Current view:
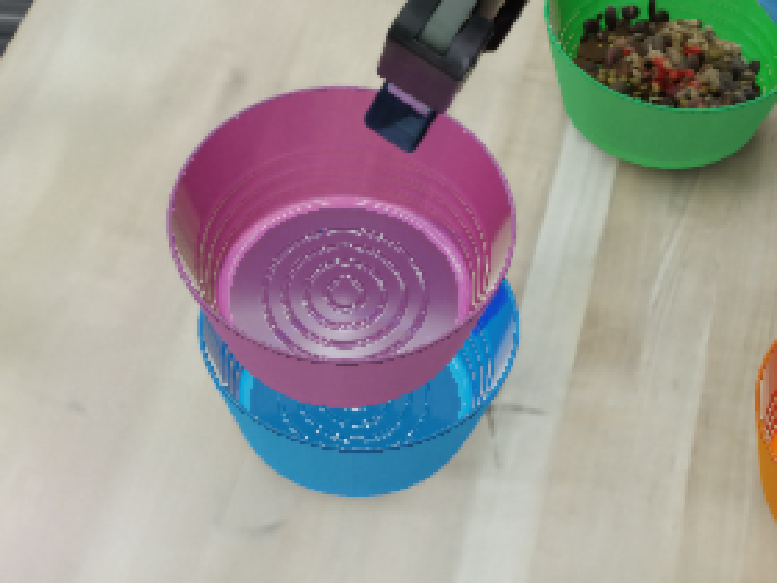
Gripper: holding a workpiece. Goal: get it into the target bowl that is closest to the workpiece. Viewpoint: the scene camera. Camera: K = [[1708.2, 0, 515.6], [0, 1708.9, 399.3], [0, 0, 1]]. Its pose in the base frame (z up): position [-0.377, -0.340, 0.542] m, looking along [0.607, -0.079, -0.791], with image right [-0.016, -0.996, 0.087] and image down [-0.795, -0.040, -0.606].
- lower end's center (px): (344, 299)
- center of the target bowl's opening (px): (359, 320)
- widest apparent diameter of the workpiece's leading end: 257 px
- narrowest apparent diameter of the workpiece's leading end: 210 px
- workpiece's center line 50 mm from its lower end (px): (344, 216)
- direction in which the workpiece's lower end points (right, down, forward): [-0.08, 0.52, 0.85]
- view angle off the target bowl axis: 40°
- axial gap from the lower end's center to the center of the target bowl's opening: 12.3 mm
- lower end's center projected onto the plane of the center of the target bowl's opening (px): (344, 321)

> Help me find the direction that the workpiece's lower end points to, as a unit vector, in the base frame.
[0.10, 0.00, -0.99]

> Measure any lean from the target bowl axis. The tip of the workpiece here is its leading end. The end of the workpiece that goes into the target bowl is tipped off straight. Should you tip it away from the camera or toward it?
toward

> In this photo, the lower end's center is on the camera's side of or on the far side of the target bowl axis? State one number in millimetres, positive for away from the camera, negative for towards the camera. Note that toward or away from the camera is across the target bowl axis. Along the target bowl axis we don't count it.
-0.4

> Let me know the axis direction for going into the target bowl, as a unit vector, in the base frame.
[0.00, 0.00, -1.00]
